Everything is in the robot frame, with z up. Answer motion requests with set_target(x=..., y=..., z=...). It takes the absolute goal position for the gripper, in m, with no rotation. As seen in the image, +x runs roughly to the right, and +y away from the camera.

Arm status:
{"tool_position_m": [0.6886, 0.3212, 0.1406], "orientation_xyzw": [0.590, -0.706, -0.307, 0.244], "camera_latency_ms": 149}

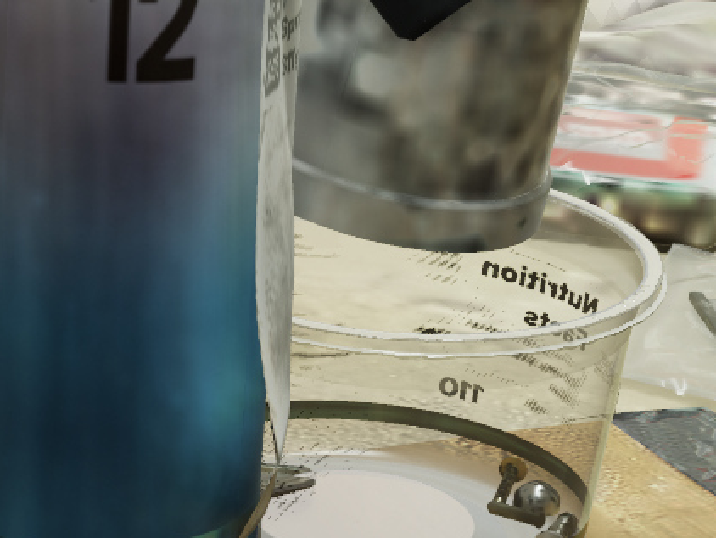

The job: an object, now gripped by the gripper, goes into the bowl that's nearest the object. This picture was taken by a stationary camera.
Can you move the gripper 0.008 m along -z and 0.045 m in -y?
set_target(x=0.6886, y=0.2762, z=0.1326)
